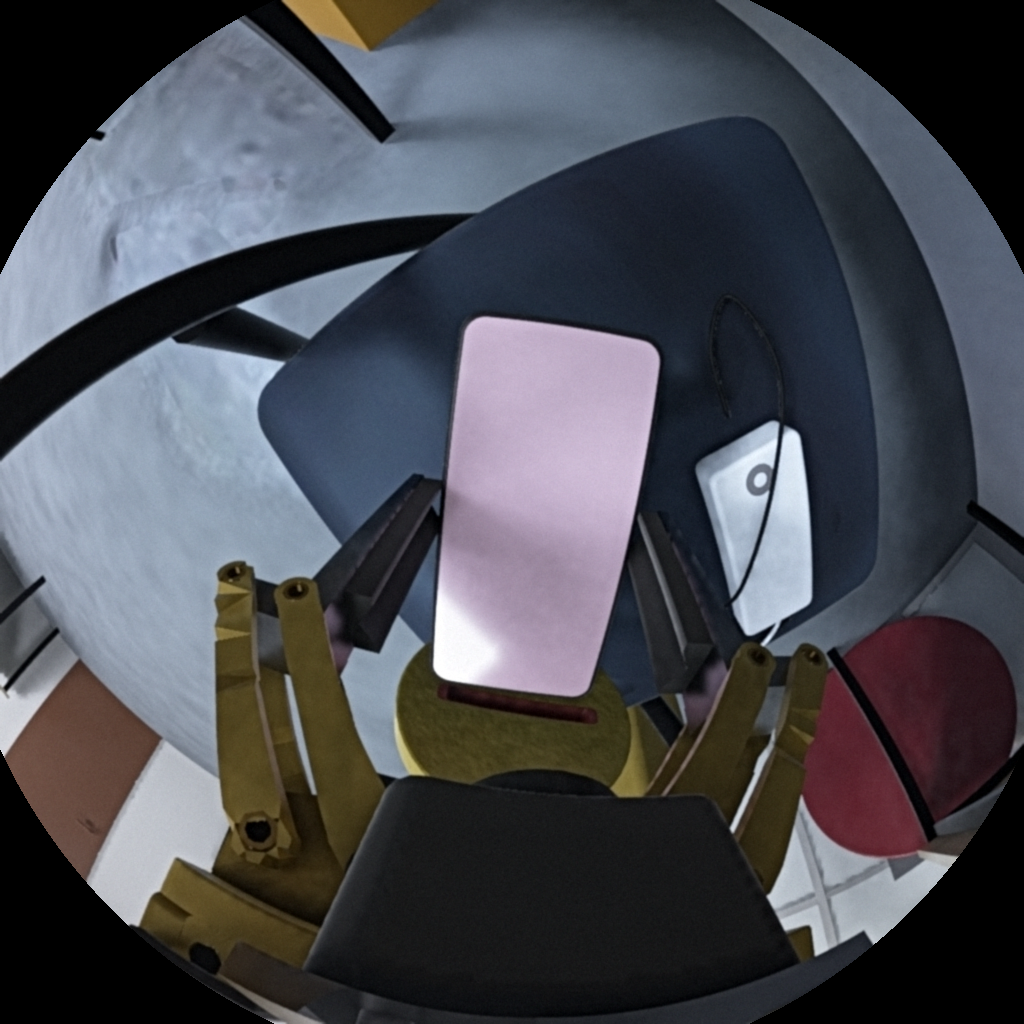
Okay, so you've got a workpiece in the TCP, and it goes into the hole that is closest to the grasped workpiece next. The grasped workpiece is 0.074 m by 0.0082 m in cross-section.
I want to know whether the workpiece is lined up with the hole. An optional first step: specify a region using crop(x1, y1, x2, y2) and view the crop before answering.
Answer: crop(200, 170, 830, 800)
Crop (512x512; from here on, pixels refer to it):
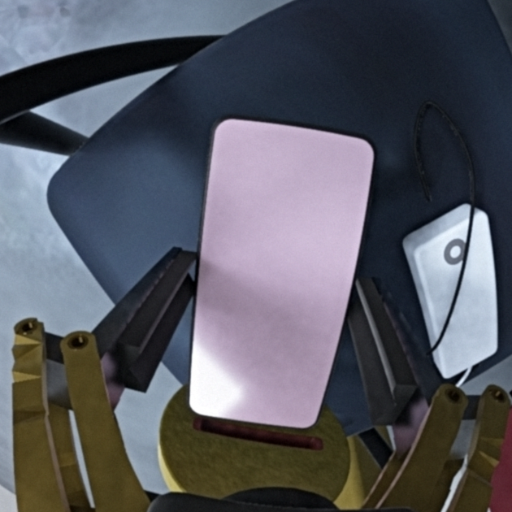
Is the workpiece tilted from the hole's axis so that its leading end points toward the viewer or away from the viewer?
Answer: Toward
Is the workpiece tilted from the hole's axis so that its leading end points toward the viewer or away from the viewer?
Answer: Toward
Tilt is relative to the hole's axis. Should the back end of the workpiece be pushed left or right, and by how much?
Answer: Right, 10°
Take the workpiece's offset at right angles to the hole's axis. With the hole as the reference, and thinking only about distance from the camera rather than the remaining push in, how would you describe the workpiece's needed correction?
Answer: Further from the camera
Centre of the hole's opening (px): (260, 435)
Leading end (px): (251, 420)
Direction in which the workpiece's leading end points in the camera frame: [-0.13, 0.96, 0.26]
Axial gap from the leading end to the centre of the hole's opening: 20.4 mm
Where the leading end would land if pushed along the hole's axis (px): (243, 439)
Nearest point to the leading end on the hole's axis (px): (269, 417)
